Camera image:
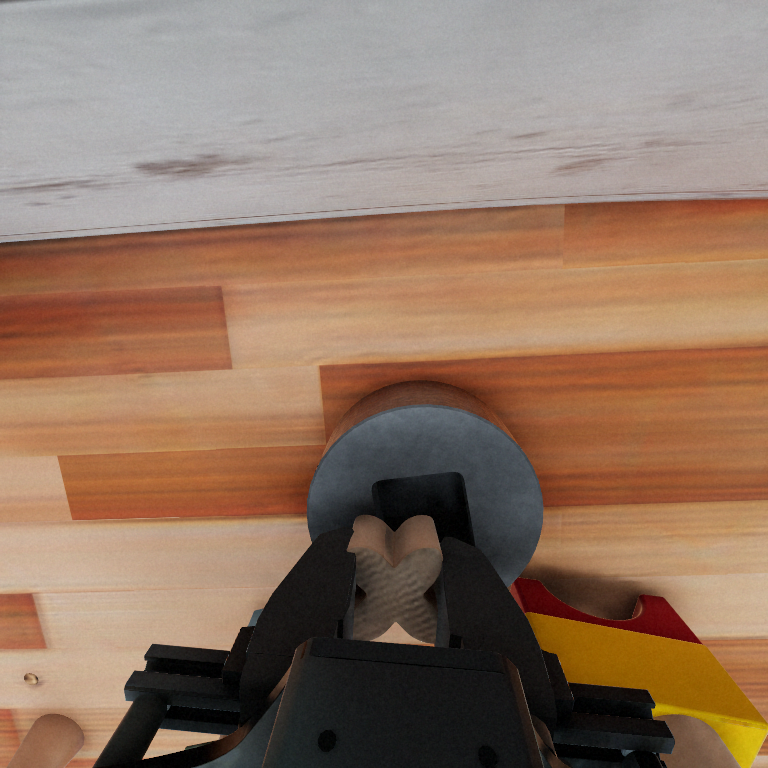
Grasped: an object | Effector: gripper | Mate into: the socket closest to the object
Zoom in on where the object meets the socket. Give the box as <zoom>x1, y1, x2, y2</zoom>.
<zoom>240, 440, 510, 710</zoom>
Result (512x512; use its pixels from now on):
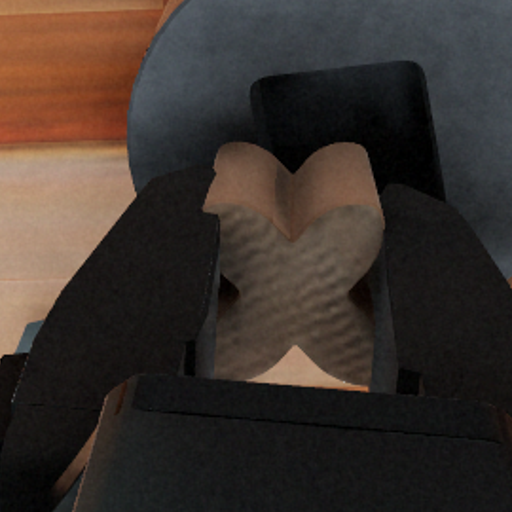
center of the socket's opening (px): [348, 149]
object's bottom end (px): [295, 218]
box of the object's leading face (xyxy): [215, 138, 375, 298]
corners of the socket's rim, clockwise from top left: [245, 79], [425, 53], [448, 216], [277, 238]
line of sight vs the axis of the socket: 30 degrees
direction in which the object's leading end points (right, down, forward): [0.03, -0.03, 1.00]
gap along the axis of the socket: 3.2 mm
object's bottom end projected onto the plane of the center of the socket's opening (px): [295, 207]
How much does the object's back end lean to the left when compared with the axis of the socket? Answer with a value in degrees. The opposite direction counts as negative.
-1
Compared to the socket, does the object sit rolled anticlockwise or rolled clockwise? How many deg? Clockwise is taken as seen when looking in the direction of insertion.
8 degrees clockwise
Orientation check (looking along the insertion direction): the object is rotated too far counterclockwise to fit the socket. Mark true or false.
False
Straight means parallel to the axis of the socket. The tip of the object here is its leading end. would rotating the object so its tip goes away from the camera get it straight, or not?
no
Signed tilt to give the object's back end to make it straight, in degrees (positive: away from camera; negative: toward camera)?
+12°
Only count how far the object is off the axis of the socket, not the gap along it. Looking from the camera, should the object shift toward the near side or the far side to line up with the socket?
Near side
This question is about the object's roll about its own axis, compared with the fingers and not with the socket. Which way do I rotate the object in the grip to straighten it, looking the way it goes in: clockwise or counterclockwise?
clockwise
